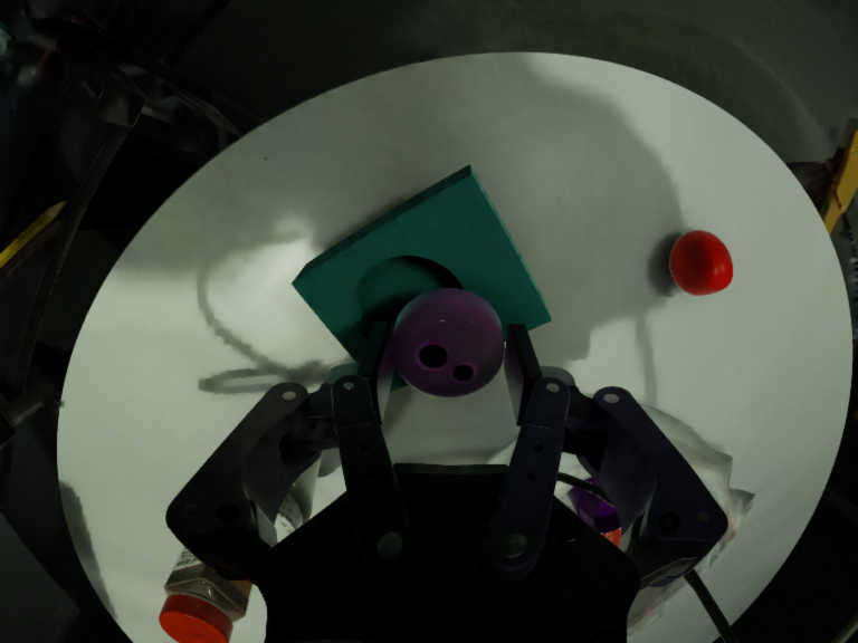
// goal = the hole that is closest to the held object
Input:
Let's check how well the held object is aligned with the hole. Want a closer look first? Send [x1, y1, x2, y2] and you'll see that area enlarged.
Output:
[300, 130, 620, 450]
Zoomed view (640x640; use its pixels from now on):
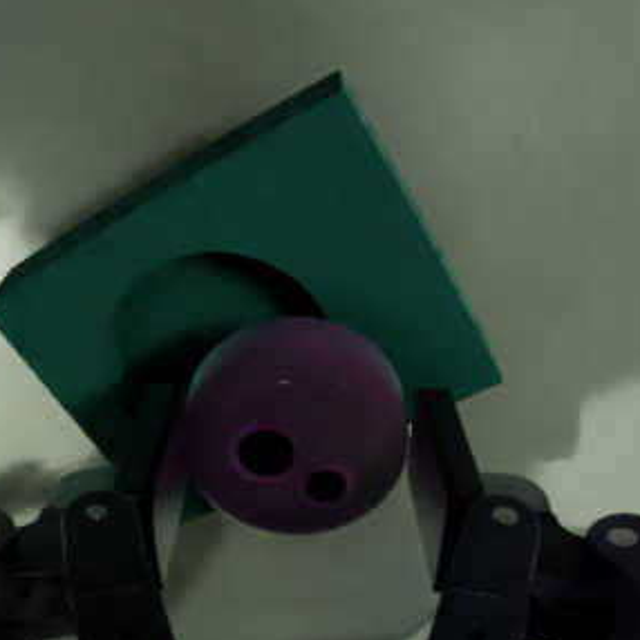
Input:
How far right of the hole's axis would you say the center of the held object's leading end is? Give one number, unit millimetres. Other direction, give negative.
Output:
+17.3
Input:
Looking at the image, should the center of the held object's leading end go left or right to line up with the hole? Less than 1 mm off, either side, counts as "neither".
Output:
left
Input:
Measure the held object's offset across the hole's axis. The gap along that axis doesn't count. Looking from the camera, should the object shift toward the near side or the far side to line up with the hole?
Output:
Near side
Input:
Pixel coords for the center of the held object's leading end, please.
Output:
(294, 412)
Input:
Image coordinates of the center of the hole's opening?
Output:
(217, 362)
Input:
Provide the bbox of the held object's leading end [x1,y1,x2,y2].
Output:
[187, 314, 403, 496]
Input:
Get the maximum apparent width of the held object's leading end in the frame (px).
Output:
216
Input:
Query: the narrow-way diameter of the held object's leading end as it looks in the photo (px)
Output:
181
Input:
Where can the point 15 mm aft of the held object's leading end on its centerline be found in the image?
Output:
(293, 454)
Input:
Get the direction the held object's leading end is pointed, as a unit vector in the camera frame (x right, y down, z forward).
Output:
[0.05, -0.52, 0.85]
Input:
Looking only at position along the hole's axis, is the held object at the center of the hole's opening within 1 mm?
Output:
no
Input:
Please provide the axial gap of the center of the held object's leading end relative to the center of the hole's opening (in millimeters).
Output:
9.1
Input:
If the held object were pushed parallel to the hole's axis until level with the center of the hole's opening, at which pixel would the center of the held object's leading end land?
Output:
(295, 388)
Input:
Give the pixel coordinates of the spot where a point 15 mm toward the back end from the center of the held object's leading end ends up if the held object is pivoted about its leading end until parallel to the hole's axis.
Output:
(292, 456)
